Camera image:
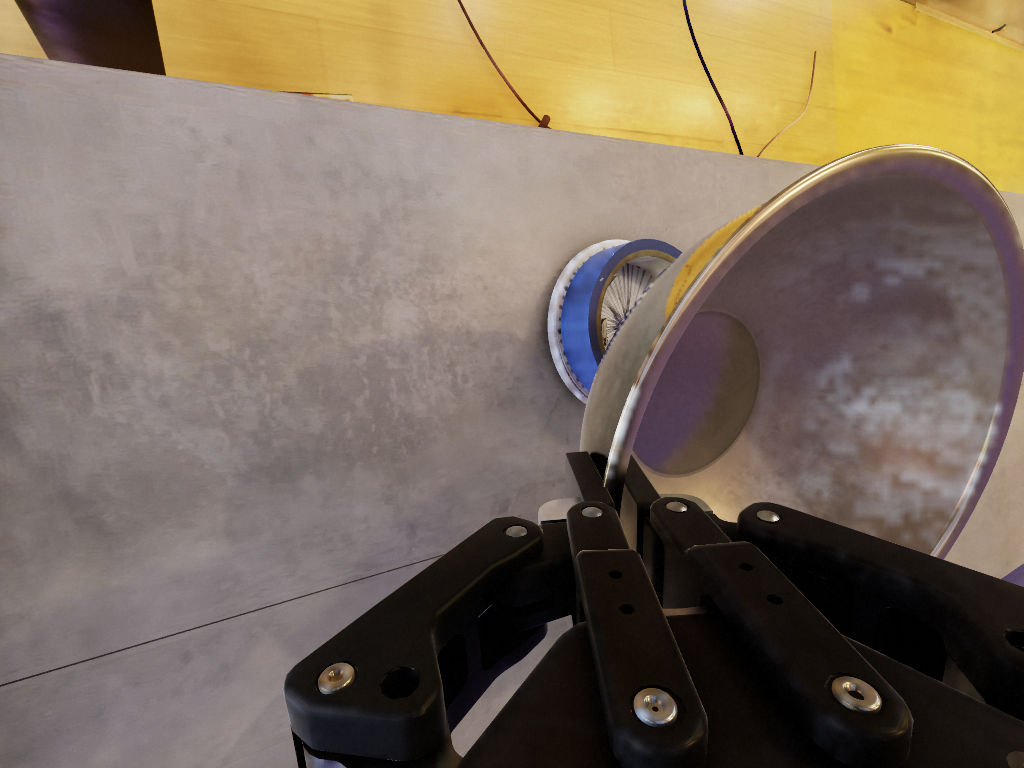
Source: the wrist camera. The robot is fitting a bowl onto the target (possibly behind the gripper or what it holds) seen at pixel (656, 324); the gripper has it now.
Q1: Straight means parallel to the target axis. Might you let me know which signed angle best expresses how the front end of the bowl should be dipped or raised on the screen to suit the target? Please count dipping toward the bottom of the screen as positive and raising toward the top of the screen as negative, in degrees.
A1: +14°
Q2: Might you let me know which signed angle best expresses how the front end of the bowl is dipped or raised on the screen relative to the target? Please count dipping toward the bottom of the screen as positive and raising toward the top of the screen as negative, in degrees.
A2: -14°
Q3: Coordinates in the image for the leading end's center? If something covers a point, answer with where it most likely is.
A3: (694, 395)
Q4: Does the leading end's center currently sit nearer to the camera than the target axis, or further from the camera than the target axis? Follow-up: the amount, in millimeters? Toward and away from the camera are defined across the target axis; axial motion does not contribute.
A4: 20.3 mm nearer
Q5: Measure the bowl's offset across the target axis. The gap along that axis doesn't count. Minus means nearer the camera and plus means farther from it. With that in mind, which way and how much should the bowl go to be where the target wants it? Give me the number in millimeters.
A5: +20.3 mm
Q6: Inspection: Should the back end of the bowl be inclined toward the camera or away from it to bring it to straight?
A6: The back end should be inclined 5° away from the camera.
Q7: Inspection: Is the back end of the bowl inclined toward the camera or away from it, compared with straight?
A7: The back end is inclined 5° toward the camera.
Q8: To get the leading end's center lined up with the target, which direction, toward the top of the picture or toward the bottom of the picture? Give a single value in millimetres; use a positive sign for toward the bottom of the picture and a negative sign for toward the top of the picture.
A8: -36.5
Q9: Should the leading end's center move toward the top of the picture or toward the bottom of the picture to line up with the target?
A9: Up
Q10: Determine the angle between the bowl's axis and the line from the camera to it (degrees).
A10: 46
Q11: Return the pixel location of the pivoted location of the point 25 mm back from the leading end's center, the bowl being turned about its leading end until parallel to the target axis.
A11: (740, 398)
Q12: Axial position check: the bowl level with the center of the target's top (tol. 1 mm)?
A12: No
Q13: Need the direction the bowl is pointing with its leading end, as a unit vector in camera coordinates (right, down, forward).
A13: [-0.40, -0.28, 0.87]
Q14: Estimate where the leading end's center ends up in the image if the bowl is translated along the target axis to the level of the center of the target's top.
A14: (628, 390)
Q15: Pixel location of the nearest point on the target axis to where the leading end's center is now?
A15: (724, 318)
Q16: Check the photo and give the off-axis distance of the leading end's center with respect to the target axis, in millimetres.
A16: 41.7
